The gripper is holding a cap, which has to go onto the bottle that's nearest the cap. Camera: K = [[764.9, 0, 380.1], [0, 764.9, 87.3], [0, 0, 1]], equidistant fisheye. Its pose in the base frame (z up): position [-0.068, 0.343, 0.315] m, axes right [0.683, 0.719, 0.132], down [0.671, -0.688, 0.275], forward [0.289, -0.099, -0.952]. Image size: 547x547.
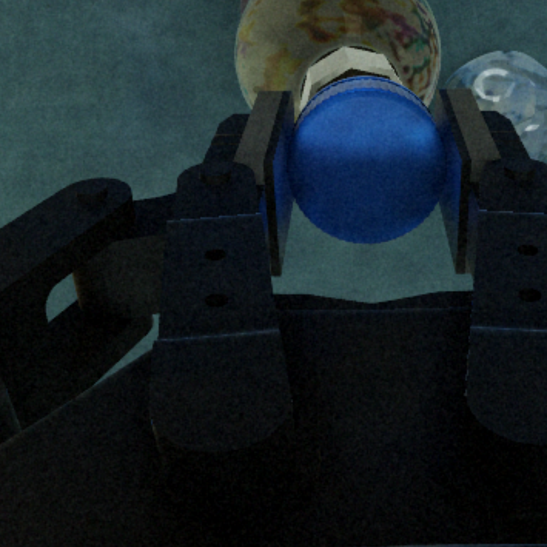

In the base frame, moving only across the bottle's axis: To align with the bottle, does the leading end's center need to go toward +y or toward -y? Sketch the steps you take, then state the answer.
Move to the right ≈ 0.8 mm, along [0.45, 0.89, 0.00]
Move further from the camera ≈ -2.7 mm, along [0.89, -0.45, 0.00]
y: 0.8 × 0.89 + -2.7 × -0.45 = 1.9 mm
Final answer: +y

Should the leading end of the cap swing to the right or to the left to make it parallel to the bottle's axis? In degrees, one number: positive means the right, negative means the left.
-2

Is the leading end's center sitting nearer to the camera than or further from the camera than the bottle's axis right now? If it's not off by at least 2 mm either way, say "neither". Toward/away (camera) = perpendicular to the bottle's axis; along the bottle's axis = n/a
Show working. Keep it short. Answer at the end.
Leading end at (365, 150), bottle at (358, 116)
Gap along the axis ≈ 13.3 mm
Pushed straight on, it lands at (358, 128)
Its miss has a component of 11.7 px further from the camera
Scale that way ≈ 4.28 px/mm
Offset = 11.7 / 4.28 = 2.7 mm
Final answer: Further

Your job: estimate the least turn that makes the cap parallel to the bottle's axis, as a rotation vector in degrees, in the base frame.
[3, 10, 0]

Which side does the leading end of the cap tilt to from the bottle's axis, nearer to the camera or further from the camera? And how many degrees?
Further, 11°

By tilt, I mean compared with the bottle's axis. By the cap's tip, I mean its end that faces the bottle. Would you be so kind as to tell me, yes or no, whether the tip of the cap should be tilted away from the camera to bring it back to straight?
No

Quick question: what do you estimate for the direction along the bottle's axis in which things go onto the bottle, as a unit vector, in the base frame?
[0.00, 0.00, -1.00]

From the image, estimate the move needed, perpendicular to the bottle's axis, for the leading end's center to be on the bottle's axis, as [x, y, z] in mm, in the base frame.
[-2.1, 2.0, 0.0]
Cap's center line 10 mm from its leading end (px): (366, 160)
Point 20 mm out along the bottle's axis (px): (369, 148)
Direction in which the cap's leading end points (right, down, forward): [-0.04, -0.12, 0.99]
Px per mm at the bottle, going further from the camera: 4.3
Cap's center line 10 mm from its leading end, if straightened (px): (371, 168)
